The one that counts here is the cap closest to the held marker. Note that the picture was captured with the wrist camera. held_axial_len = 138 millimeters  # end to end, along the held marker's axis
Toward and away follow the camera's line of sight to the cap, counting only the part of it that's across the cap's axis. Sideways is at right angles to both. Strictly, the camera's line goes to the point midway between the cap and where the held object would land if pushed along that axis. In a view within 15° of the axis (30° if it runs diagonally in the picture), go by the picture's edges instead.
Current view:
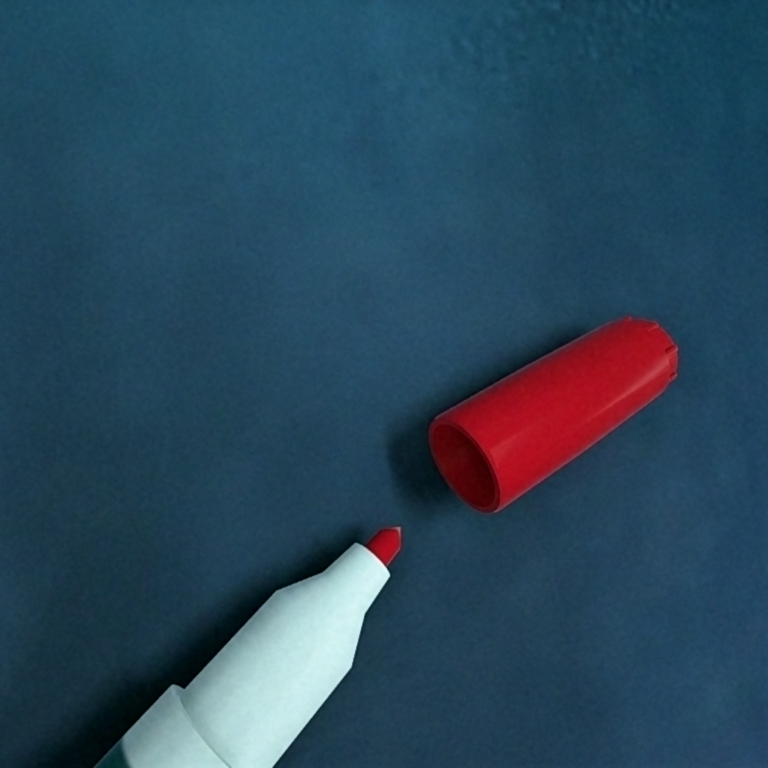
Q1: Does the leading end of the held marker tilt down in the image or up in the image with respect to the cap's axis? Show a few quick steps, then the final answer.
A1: Leading end at (400, 526)
30 mm back along its center line: (247, 704)
If it were straight, that would be at (210, 650)
The difference has a component of 66.2 px down in the image
At about 8.34 px/mm, that's 66.2 / 8.34 = 7.9 mm
Its back end leans asin(7.9 / 30) = 15° that way, so its leading end points up in the image
=> up
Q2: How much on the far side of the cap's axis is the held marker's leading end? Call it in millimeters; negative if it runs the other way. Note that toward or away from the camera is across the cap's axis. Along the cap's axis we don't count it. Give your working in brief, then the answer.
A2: Leading end at (400, 526), cap at (462, 465)
Gap along the axis ≈ 12.3 mm
Pushed straight in, it lands at (462, 486)
Its miss has a component of 10.5 px farther from the camera
Scale that way ≈ 2.78 px/mm
Offset = 10.5 / 2.78 = 3.8 mm
=> 3.8
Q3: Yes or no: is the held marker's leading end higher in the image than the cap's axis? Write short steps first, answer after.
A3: Leading end at (400, 526), cap at (462, 465)
Gap along the axis ≈ 12.3 mm
Pushed straight in, it lands at (462, 486)
Its miss has a component of 17.5 px down in the image
Scale that way ≈ 6.55 px/mm
Offset = 17.5 / 6.55 = 2.7 mm
=> no
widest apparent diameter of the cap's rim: 95 px
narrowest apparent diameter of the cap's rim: 41 px
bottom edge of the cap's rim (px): (488, 506)
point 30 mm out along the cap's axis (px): (288, 575)
